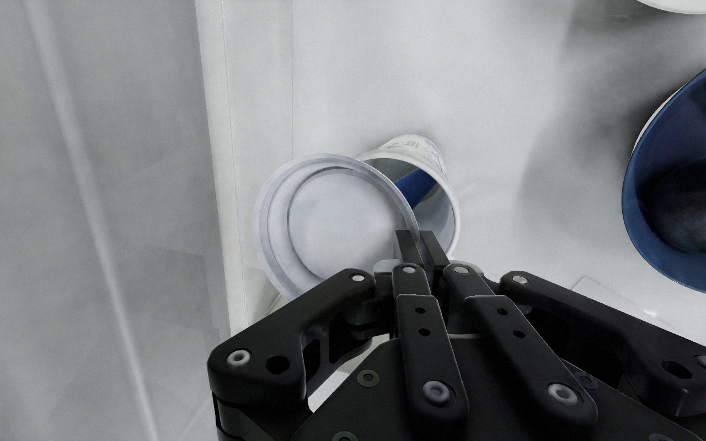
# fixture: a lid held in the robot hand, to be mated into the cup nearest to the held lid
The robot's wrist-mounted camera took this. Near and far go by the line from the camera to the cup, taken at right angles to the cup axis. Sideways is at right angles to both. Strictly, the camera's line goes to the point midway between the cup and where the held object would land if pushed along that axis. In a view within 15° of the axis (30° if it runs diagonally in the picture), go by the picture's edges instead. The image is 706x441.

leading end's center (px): (344, 231)
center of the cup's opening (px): (386, 222)
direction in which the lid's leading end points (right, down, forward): [0.34, -0.30, 0.89]
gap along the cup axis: 0.0352 m
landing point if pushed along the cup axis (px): (360, 207)
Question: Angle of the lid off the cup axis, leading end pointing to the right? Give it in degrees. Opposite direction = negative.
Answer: 7
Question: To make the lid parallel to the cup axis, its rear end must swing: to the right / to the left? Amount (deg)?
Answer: right, 7 deg
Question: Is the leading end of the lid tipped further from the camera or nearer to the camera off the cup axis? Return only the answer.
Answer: further
